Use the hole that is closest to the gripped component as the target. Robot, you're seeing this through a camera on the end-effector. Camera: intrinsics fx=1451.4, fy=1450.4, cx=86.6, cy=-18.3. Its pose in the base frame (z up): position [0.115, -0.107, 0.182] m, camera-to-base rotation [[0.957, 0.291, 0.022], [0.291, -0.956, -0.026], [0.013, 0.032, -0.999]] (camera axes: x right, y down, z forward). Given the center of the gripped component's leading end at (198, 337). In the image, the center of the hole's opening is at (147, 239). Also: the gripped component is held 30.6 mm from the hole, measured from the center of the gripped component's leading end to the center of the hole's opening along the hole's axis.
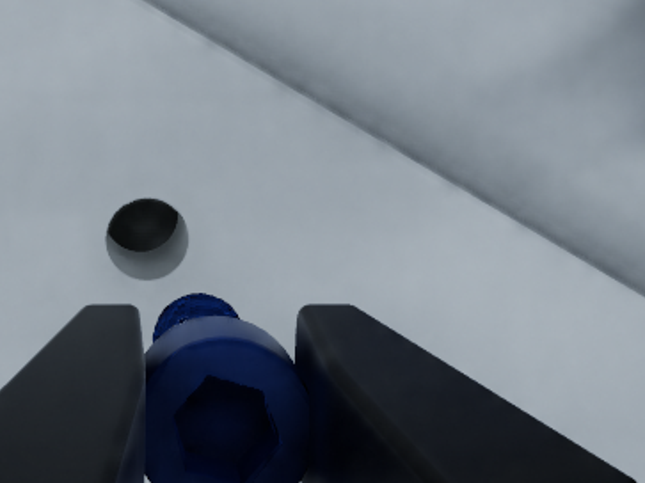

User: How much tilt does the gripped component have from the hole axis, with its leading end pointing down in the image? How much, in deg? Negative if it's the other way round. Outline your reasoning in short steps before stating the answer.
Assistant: Leading end at (198, 337)
20 mm back along its center line: (216, 396)
If it were straight, that would be at (221, 410)
The difference has a component of 13.7 px up in the image
At about 13.03 px/mm, that's 13.7 / 13.03 = 1.1 mm
Its tail end leans asin(1.1 / 20) = 3° that way, so its leading end points down in the image
Answer: 3

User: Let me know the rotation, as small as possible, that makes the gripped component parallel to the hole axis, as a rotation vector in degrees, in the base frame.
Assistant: [3, 2, 0]

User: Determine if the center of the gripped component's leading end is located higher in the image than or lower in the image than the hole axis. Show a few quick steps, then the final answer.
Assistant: Leading end at (198, 337), hole at (147, 239)
Gap along the axis ≈ 30.6 mm
Pushed straight in, it lands at (173, 261)
Its miss has a component of 22.1 px down in the image
Scale that way ≈ 8.97 px/mm
Offset = 22.1 / 8.97 = 2.5 mm
Answer: Lower

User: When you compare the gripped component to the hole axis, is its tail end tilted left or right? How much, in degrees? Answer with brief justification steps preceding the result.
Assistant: Leading end at (198, 337)
20 mm back along its center line: (216, 396)
If it were straight, that would be at (221, 410)
The difference has a component of 5.8 px left
At about 13.15 px/mm, that's 5.8 / 13.15 = 0.4 mm
Its tail end leans asin(0.4 / 20) = 1° that way, so its leading end points right
Answer: Left, 1°

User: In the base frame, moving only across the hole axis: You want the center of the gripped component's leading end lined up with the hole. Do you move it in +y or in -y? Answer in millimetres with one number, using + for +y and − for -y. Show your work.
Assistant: Move right ≈ -2.9 mm, along [0.96, 0.29, 0.00]
Move down in the image ≈ -2.5 mm, along [0.29, -0.96, 0.00]
y: -2.9 × 0.29 + -2.5 × -0.96 = 1.6 mm
Answer: 1.6

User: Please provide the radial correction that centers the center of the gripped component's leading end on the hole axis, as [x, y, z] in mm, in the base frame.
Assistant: [-3.5, 1.5, 0.0]

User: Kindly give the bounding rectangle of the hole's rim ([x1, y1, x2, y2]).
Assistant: [106, 198, 188, 279]

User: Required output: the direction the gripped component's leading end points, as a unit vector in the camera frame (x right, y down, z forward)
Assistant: [0.01, 0.02, 1.00]
